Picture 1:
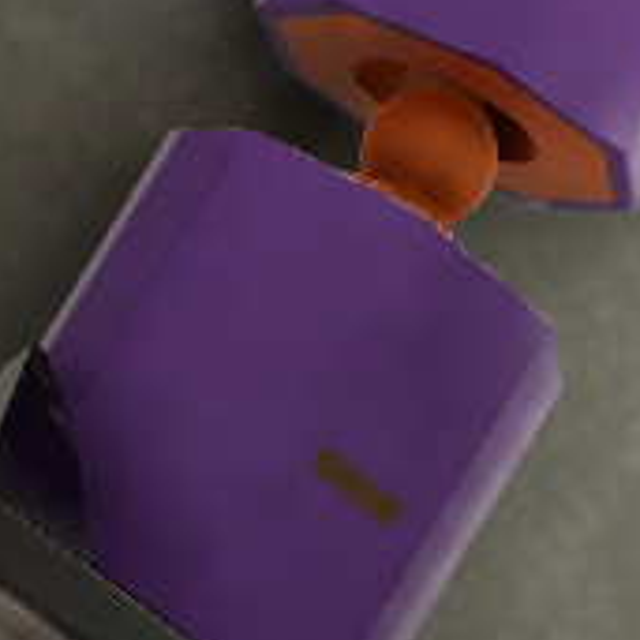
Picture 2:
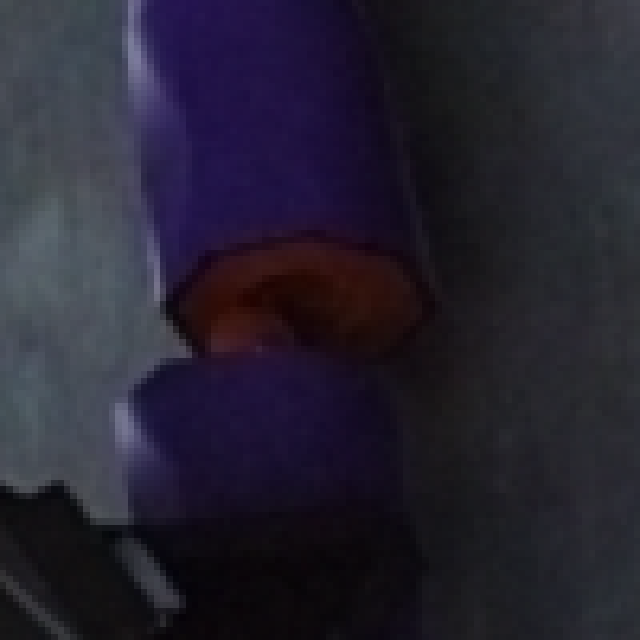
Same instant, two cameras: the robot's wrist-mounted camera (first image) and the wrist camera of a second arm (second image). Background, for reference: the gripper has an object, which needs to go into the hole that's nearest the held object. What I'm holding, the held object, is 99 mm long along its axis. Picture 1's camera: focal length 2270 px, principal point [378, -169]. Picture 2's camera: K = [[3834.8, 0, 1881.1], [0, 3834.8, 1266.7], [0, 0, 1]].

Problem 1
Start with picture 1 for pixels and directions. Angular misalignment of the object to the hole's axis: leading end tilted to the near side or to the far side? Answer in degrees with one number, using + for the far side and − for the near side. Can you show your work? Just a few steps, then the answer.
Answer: If it were straight, the object would be seen about 74° from end-on
It's seen about 71° from end-on
Its back end leans 74 - 71 = 3° to the near side, so its leading end points to the far side
So: +3

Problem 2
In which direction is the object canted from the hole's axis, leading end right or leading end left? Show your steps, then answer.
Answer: Leading end at [462, 100]
30 mm back along its center line: [267, 422]
If it were straight, that would be at [294, 440]
The difference has a component of 32.1 px left
At about 13.2 px/mm, that's 32.1 / 13.2 = 2.4 mm
Its back end leans asin(2.4 / 30) = 5° that way, so its leading end points right
So: right

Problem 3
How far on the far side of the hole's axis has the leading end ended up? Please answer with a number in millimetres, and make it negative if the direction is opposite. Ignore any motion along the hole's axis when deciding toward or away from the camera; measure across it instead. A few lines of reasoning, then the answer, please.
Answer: Picture 1: leading end at [462, 100], hole at [445, 110]
Picture 2: leading end at [248, 310], hole at [301, 307]
Let g be the gap along the axis, d the offset away from picture 1's camera, and s the offset to the right in picture 1
s ≈ 0.9 mm
In picture 1 it looks -1.3 mm out along the axis: 0.96 g + 0.27 d = -1.3
In picture 2 it looks -6.8 mm across the axis (right is positive): 1.0 d + 0.05 s = -6.8
Solving: g = 0.6 mm, d = -6.8 mm
So: -6.8

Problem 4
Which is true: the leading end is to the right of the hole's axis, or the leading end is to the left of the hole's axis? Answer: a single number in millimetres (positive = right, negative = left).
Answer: +0.9
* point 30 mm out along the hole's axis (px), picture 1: [282, 438]
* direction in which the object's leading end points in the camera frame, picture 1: [0.51, -0.77, 0.40]
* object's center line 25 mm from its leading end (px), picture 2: [269, 477]
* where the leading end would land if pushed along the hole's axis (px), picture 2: [247, 307]
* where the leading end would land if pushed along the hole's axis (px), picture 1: [465, 94]

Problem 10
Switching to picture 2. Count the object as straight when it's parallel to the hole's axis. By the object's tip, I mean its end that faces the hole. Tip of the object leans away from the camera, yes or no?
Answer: No

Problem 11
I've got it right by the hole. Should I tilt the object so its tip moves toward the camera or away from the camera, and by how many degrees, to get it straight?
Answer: Tip away from the camera, 5°
